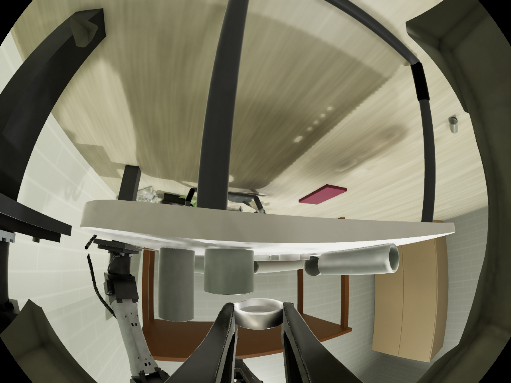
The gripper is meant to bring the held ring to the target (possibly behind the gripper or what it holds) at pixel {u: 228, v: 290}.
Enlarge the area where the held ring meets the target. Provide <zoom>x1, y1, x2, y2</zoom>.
<zoom>170, 183, 370, 383</zoom>
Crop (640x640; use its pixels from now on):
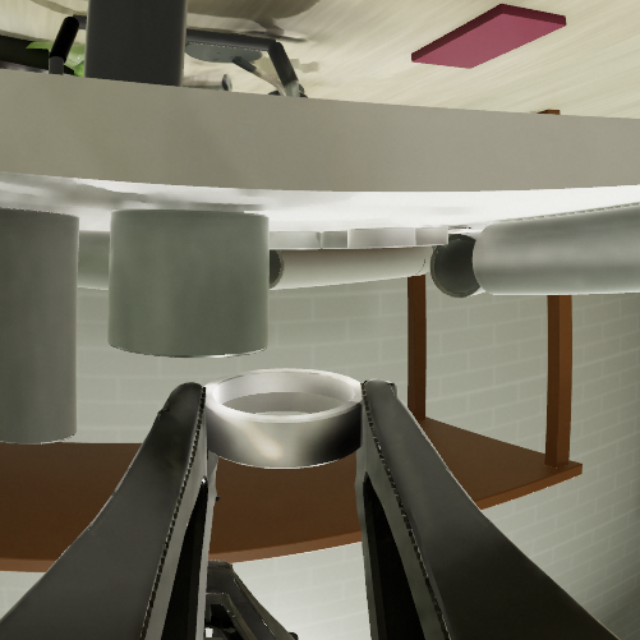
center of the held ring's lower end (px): x=283, y=391
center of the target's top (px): x=188, y=345
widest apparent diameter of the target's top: 162 px
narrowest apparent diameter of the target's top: 24 px
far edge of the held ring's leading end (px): x=277, y=368
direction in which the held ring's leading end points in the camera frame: [-0.01, -0.97, 0.23]
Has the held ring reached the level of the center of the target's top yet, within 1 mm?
no
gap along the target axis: 7 mm
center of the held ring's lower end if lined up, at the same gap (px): x=187, y=384
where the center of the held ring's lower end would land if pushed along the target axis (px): x=283, y=350
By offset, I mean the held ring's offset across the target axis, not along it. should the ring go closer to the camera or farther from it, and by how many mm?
farther from the camera, 4 mm
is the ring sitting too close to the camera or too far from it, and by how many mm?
too close to the camera, 4 mm
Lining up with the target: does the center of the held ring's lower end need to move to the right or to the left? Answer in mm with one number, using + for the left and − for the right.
15
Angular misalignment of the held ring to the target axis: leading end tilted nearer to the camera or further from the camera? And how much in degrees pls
nearer, 6°
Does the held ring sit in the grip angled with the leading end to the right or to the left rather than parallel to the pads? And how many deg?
0°
